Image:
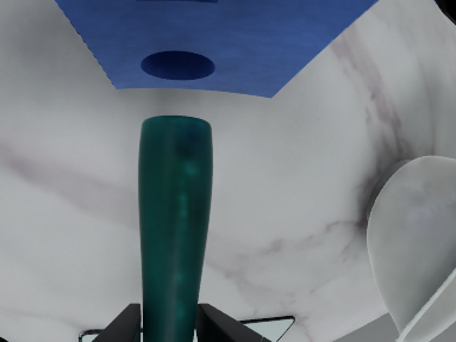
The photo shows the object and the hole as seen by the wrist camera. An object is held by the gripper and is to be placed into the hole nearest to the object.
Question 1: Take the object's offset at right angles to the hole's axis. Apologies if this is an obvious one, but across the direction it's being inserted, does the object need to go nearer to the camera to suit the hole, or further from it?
further

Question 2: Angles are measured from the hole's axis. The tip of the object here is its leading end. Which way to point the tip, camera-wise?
Away from the camera.
